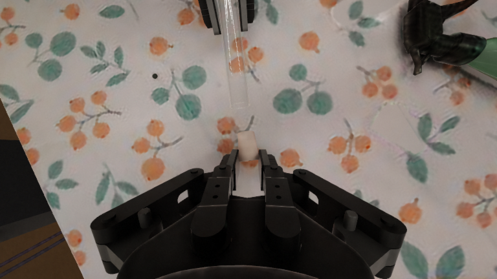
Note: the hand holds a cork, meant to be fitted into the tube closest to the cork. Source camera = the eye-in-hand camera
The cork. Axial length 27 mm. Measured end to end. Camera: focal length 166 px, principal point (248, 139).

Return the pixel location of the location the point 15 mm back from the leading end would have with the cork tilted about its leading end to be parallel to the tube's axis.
(247, 148)
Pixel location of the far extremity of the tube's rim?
(240, 108)
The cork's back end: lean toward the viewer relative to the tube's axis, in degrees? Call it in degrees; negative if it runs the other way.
5
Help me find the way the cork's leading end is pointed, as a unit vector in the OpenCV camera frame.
[-0.12, -0.98, 0.14]
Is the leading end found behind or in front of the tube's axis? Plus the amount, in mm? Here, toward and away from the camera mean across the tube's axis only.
Can't tell exactly from this view: probably between 8 mm in front and 7 mm behind. A closer look or another angle would help.
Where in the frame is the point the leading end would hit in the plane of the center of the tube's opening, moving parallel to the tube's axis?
(242, 105)
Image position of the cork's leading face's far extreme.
(246, 133)
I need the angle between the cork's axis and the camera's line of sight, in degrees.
79°
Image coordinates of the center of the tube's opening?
(240, 106)
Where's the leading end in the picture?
(245, 132)
